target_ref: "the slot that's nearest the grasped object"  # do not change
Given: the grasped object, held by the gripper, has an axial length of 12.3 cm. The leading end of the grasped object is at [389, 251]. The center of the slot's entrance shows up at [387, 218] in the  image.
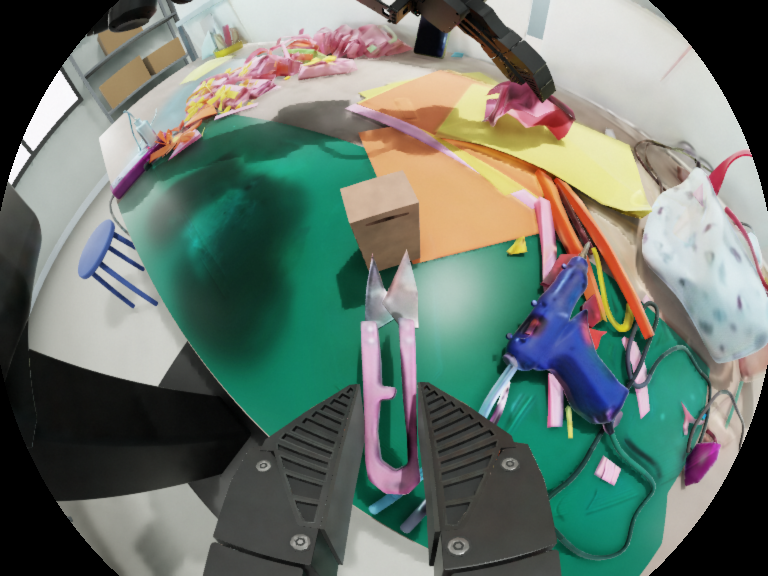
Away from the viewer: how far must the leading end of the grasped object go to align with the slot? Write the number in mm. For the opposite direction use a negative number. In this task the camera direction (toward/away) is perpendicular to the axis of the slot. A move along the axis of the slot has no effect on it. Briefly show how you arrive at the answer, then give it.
Leading end at [389, 251], slot at [387, 218]
Gap along the axis ≈ 24.4 mm
Pushed straight in, it lands at [378, 219]
Its miss has a component of 2.6 px toward the viewer
Scale that way ≈ 0.99 px/mm
Offset = 2.6 / 0.99 = 2.6 mm
=> 2.6
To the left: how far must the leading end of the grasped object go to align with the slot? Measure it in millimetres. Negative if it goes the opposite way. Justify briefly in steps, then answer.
Leading end at [389, 251], slot at [387, 218]
Gap along the axis ≈ 24.4 mm
Pushed straight in, it lands at [378, 219]
Its miss has a component of 9.1 px to the left
Scale that way ≈ 1.63 px/mm
Offset = 9.1 / 1.63 = 5.6 mm
=> -5.6
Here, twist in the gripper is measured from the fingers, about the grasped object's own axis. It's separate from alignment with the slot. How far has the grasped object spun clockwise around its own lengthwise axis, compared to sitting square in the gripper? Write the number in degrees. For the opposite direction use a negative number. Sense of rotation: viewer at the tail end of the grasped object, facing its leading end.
-6
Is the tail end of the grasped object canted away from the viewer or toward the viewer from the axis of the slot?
Toward
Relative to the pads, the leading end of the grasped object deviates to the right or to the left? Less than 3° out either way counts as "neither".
neither
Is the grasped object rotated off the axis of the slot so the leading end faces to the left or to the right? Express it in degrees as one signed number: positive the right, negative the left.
13
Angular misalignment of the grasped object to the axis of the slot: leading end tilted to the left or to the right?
Right
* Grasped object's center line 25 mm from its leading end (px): [391, 290]
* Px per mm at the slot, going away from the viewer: 1.0
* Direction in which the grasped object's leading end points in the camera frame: [-0.02, -0.87, 0.50]
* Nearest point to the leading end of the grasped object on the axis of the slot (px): [399, 250]
